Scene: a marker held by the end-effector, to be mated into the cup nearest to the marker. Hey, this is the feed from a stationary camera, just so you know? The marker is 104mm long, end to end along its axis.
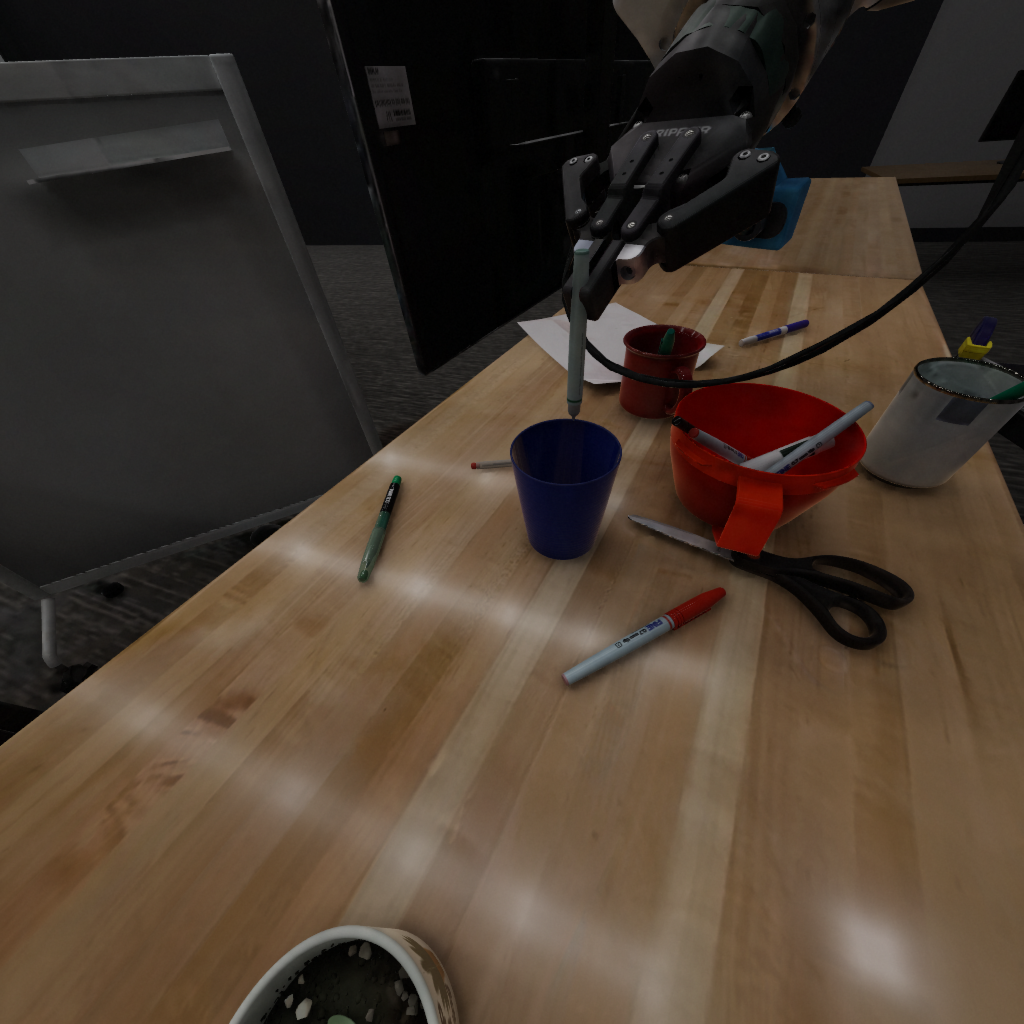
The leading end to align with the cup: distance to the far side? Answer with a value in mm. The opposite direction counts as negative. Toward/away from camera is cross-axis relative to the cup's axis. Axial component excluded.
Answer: -10.5

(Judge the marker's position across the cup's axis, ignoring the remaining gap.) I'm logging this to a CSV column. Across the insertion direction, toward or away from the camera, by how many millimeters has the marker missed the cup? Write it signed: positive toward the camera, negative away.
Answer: -10.5

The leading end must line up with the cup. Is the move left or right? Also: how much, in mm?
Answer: 5.0 mm left

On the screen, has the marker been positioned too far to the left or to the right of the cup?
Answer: It has been positioned too far to the right.

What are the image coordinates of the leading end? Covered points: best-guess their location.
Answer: (573, 420)

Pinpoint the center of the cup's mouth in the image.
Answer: (565, 448)

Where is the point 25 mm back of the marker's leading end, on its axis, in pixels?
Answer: (575, 388)

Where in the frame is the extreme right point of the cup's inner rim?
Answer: (620, 449)

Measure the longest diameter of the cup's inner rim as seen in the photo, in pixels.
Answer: 108

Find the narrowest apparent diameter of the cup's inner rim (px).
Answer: 64

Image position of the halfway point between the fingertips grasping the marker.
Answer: (578, 307)

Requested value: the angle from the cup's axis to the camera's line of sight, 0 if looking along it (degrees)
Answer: 54

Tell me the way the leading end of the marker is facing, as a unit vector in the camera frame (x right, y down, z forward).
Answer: [0.07, 0.70, 0.71]

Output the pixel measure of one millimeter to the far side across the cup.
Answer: 0.8

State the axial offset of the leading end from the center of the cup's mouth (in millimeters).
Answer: 17.2

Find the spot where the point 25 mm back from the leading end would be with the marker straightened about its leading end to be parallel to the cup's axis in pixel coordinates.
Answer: (575, 388)

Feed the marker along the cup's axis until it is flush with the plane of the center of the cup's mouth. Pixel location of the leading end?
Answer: (572, 440)

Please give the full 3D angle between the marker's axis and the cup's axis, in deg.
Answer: 0
